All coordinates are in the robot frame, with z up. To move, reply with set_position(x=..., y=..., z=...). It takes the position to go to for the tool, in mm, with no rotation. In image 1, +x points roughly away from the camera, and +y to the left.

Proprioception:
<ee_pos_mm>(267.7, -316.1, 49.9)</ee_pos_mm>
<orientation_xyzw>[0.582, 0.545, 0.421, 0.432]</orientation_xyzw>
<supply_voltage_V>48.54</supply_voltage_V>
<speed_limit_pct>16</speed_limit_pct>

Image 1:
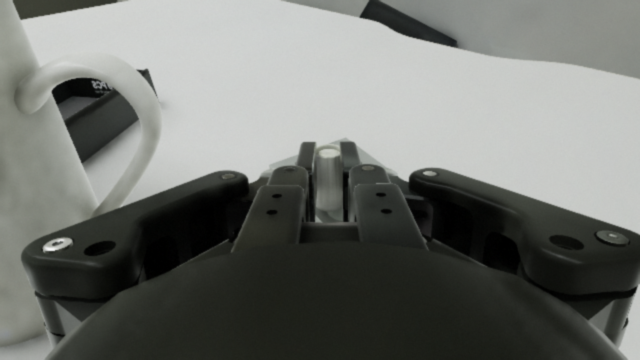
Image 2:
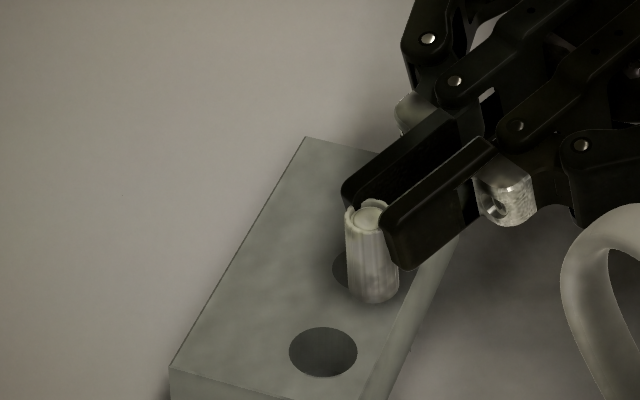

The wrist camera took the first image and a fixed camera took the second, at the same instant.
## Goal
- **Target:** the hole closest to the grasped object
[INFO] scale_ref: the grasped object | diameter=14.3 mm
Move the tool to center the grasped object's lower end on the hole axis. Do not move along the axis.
set_position(x=264.8, y=-323.1, z=49.9)
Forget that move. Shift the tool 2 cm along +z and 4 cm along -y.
set_position(x=267.7, y=-356.1, z=69.9)
